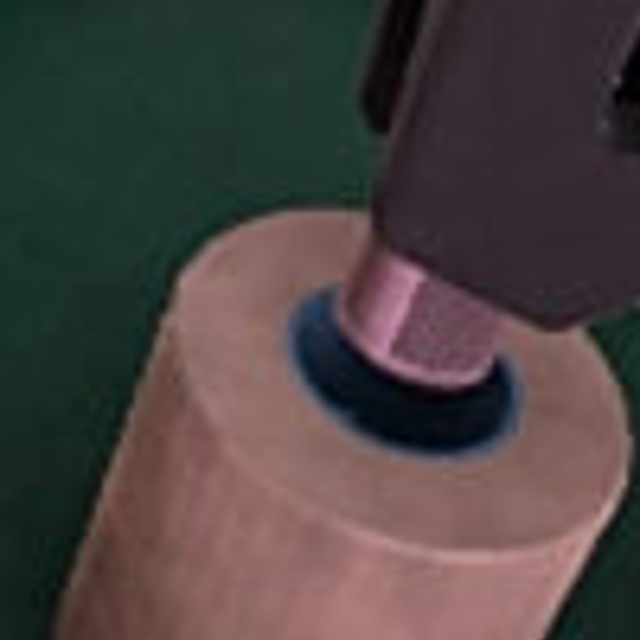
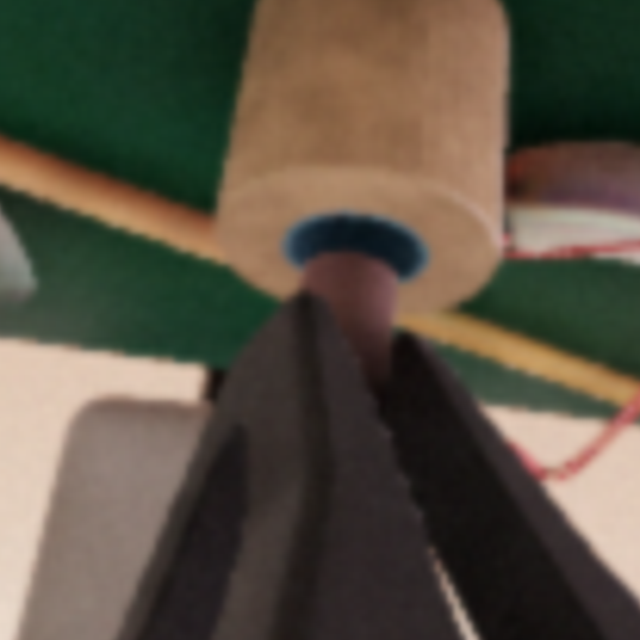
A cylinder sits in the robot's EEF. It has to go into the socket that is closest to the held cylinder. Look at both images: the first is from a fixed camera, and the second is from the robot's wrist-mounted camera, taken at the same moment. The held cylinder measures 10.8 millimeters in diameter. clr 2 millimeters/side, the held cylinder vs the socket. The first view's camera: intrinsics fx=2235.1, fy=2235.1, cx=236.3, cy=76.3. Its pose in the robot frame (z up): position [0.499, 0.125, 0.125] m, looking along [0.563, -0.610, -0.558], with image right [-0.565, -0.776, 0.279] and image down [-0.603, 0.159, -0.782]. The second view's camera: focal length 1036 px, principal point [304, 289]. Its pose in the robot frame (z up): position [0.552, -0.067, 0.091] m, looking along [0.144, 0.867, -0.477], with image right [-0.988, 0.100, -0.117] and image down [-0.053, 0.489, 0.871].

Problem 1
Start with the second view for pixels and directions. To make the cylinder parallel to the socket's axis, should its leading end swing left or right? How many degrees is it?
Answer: Left, 1.7°
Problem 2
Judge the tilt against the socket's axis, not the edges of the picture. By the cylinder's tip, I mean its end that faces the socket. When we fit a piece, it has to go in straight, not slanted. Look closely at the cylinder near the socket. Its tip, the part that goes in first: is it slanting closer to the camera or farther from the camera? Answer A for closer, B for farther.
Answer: B
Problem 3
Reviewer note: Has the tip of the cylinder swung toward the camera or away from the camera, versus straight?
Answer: The tip has swung 4.8° away from the camera.
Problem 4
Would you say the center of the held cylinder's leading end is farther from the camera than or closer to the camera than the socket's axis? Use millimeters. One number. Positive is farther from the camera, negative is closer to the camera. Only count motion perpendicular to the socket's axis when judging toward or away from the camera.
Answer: 0.5
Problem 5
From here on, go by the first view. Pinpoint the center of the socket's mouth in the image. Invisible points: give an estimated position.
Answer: [404, 367]
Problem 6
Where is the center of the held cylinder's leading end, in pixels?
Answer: [409, 336]
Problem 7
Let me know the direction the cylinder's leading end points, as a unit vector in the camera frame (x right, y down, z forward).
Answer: [-0.33, 0.80, 0.49]
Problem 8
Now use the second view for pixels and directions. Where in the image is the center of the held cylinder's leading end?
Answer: [350, 275]
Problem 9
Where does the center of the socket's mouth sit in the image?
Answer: [355, 252]
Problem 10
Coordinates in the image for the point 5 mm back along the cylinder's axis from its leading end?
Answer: [344, 313]
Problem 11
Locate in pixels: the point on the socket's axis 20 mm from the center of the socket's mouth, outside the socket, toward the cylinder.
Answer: [336, 419]
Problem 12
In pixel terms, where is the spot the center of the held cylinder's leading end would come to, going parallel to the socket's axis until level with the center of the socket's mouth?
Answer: [352, 254]
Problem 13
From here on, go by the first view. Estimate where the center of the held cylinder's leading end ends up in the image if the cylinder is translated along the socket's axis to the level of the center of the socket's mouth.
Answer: [396, 366]
